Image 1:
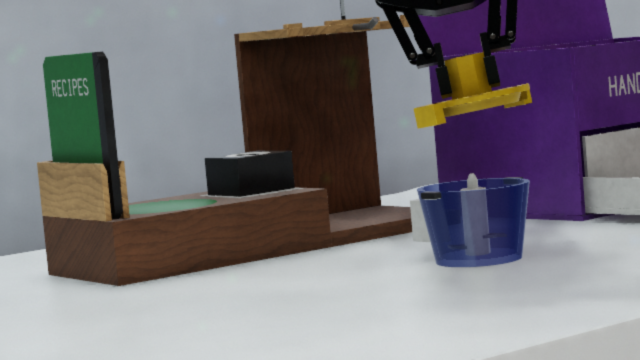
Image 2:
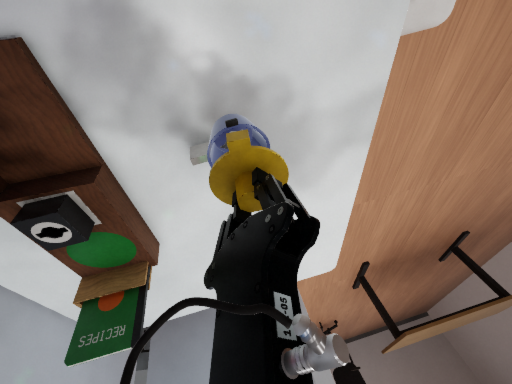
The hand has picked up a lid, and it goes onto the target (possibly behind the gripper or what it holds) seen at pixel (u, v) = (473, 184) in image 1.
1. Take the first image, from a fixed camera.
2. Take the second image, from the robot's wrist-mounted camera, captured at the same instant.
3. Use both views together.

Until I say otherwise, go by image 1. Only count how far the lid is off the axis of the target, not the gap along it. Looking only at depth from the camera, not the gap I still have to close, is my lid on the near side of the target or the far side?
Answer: It's on the far side.

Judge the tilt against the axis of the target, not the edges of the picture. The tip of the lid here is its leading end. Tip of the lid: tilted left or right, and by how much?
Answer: Right by 7°

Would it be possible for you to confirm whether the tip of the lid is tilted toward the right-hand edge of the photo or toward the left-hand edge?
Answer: It is tilted toward the right-hand edge.

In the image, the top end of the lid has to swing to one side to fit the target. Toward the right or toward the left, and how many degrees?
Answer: Toward the right, 7°

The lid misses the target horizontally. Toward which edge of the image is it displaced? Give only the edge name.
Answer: right

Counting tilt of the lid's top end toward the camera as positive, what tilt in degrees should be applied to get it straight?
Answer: 2°
